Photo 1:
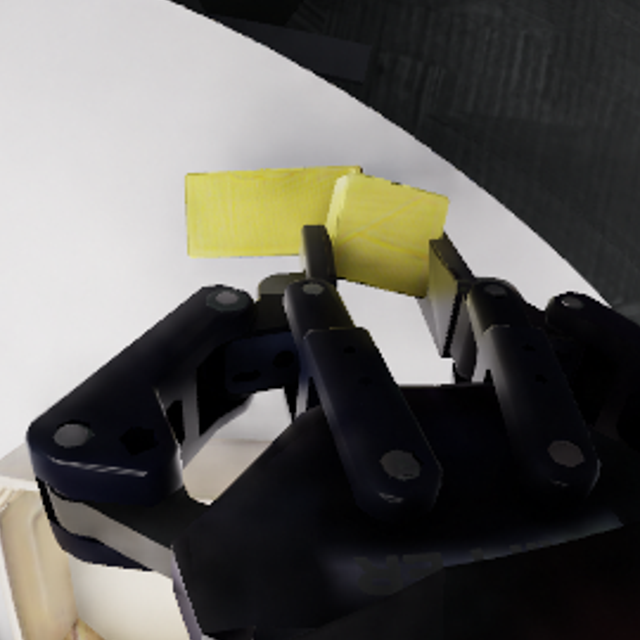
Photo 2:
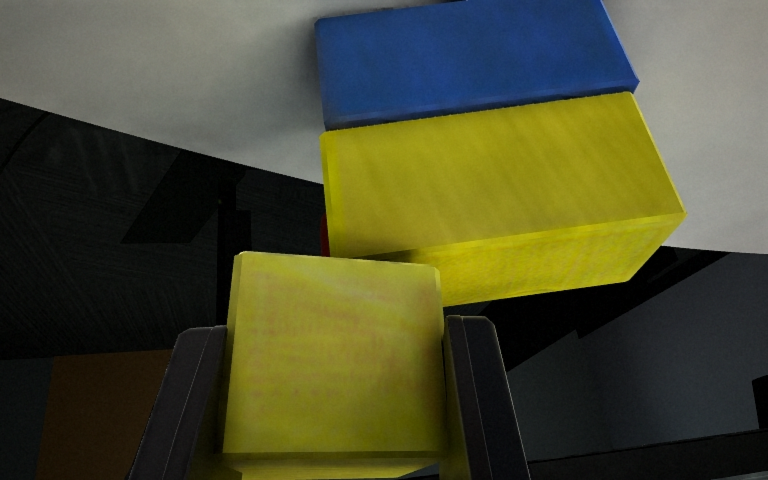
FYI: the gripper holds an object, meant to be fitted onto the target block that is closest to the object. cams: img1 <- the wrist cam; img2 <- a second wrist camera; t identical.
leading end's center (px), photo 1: [371, 233]
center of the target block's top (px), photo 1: [273, 212]
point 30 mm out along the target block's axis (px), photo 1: [264, 208]
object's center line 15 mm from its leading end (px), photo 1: [380, 234]
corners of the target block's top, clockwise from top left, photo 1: [183, 172], [363, 164], [367, 252], [186, 259]
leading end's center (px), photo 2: [328, 294]
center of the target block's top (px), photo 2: [500, 274]
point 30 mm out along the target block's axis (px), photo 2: [543, 445]
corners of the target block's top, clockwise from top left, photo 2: [330, 264], [694, 214], [630, 282], [348, 321]
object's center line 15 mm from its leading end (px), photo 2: [327, 384]
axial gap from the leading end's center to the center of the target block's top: 2.7 mm
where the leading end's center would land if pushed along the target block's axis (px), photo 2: [326, 280]
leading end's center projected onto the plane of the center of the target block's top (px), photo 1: [370, 233]
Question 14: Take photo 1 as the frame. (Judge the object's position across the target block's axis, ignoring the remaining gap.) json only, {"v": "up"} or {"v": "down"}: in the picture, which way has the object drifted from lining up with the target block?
{"v": "down"}
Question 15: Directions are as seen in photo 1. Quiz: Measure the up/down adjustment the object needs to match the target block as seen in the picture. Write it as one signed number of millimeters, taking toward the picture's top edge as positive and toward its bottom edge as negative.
+7.1 mm
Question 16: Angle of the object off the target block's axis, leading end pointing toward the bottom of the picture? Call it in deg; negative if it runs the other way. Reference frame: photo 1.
-0.9
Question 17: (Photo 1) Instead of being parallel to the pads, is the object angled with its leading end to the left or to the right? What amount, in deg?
0.5° right
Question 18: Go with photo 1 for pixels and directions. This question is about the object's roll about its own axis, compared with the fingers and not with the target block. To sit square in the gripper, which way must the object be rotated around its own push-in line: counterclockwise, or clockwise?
It must be rotated counterclockwise, by 11.9 degrees.
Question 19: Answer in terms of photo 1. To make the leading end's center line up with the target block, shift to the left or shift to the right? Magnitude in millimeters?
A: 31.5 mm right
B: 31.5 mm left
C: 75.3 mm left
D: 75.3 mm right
B
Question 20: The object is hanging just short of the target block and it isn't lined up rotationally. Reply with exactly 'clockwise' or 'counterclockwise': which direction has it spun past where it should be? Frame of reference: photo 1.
clockwise
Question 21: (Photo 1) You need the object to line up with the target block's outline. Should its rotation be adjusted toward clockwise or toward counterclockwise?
It should be adjusted toward counterclockwise.
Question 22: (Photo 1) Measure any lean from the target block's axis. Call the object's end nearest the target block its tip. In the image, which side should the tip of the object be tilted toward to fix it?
Right
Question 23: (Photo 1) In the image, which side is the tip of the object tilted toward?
Left
